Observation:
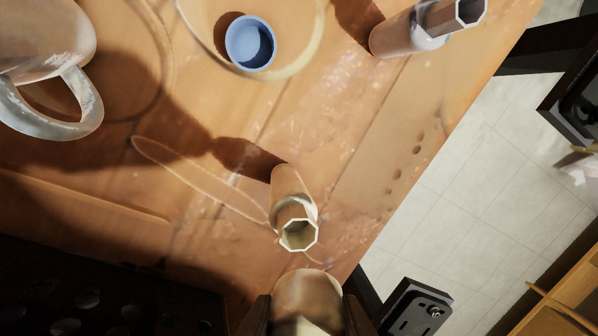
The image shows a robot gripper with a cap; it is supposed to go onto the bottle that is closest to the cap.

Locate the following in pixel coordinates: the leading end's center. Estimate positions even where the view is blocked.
[307, 291]

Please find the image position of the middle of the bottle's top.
[298, 235]

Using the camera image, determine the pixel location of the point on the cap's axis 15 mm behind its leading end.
[305, 329]

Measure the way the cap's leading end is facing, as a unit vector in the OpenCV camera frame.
[0.08, -0.37, 0.93]

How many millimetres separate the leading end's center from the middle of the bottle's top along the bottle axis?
33.8 mm

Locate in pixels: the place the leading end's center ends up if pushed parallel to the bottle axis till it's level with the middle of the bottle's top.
[295, 240]

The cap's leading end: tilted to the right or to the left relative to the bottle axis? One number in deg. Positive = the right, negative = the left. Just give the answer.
15

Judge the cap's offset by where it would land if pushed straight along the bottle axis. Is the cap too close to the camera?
No.
